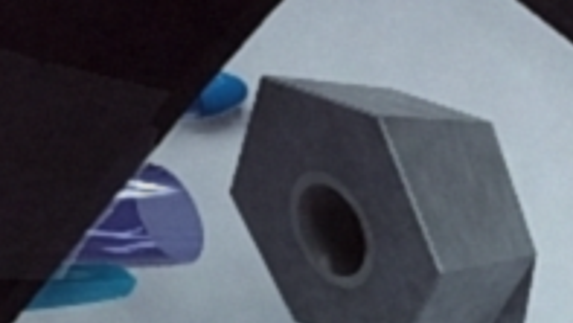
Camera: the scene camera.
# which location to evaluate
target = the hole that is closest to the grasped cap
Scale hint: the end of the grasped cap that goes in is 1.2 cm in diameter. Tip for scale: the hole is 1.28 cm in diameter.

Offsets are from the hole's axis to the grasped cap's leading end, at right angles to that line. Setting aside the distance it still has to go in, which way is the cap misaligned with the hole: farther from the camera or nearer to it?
Farther
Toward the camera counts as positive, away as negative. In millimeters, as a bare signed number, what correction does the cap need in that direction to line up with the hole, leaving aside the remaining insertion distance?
7
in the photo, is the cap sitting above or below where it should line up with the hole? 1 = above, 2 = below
1
